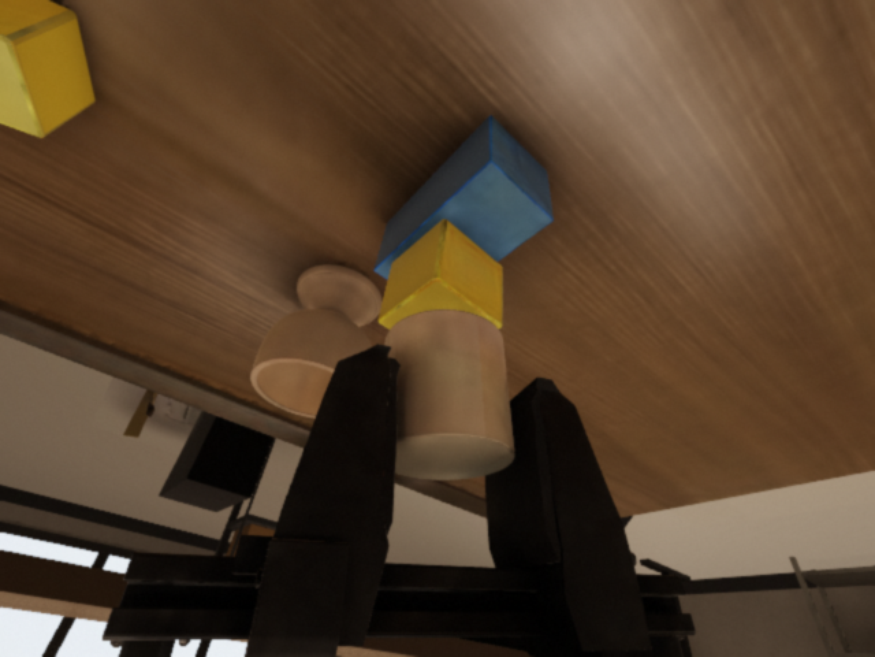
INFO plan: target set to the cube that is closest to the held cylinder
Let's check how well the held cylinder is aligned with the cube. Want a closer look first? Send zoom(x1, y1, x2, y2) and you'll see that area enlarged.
zoom(180, 50, 620, 490)
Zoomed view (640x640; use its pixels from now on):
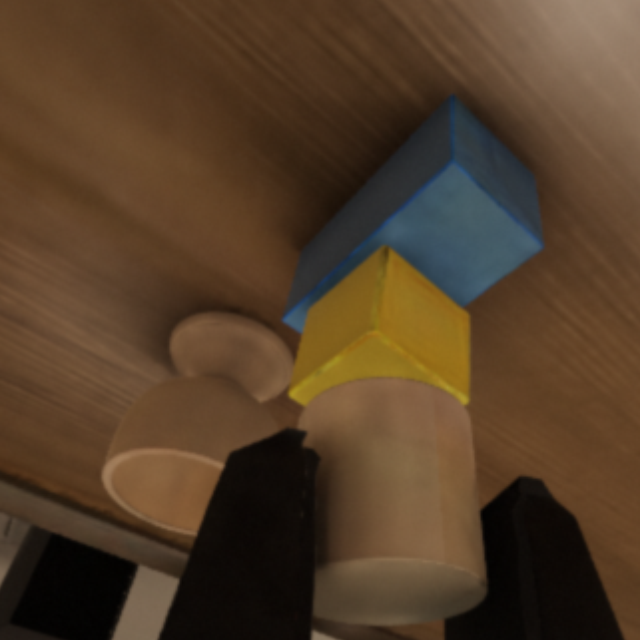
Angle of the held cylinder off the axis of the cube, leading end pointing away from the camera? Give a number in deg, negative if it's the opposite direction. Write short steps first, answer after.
Leading end at (384, 427)
20 mm back along its center line: (385, 534)
If it were straight, that would be at (373, 529)
The difference has a component of 5.0 px away from the camera
At about 3.12 px/mm, that's 5.0 / 3.12 = 1.6 mm
Its rear end leans asin(1.6 / 20) = 5° that way, so its leading end points towards the camera
Answer: -5
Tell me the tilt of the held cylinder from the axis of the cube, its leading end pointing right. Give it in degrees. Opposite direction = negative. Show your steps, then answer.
Leading end at (384, 427)
20 mm back along its center line: (385, 534)
If it were straight, that would be at (373, 529)
The difference has a component of 12.9 px right
At about 6.42 px/mm, that's 12.9 / 6.42 = 2.0 mm
Its rear end leans asin(2.0 / 20) = 6° that way, so its leading end points left
Answer: -6
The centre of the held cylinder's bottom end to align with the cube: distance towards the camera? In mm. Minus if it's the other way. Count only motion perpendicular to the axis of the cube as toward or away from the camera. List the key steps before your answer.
Leading end at (384, 427), cube at (377, 399)
Gap along the axis ≈ 21.0 mm
Pushed straight on, it lands at (393, 344)
Its miss has a component of 56.6 px towards the camera
Scale that way ≈ 3.28 px/mm
Offset = 56.6 / 3.28 = 17.3 mm
Answer: -17.3
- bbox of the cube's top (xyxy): [284, 329, 473, 455]
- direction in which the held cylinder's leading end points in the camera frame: [0.00, -0.82, 0.58]
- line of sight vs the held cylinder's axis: 57°
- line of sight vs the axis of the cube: 49°
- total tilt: 7°
